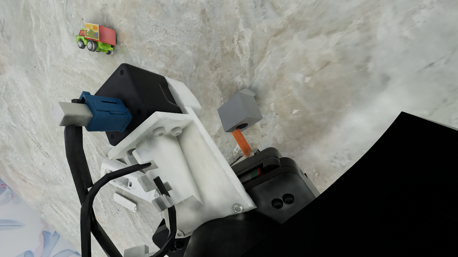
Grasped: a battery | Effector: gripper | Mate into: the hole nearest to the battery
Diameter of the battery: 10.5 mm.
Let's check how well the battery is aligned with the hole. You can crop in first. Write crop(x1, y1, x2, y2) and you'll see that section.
crop(180, 80, 280, 180)
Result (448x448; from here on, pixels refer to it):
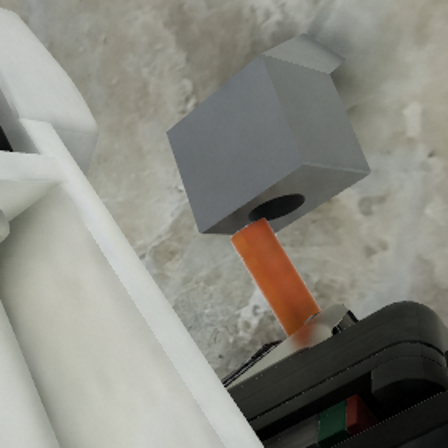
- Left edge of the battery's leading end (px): (227, 237)
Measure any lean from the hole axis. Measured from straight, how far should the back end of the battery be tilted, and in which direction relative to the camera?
14°, toward the camera
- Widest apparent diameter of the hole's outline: 61 px
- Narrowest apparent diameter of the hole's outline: 20 px
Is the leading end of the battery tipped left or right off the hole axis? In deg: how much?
11° left
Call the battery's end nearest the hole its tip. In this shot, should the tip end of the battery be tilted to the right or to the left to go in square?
It should be tilted to the right.
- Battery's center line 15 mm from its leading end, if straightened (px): (265, 282)
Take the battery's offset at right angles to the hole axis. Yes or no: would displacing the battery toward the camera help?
No
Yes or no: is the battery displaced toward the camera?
Yes
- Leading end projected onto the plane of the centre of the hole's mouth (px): (240, 212)
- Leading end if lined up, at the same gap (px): (281, 222)
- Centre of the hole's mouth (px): (276, 208)
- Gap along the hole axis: 0.41 cm
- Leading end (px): (246, 226)
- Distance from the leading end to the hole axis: 1.11 cm
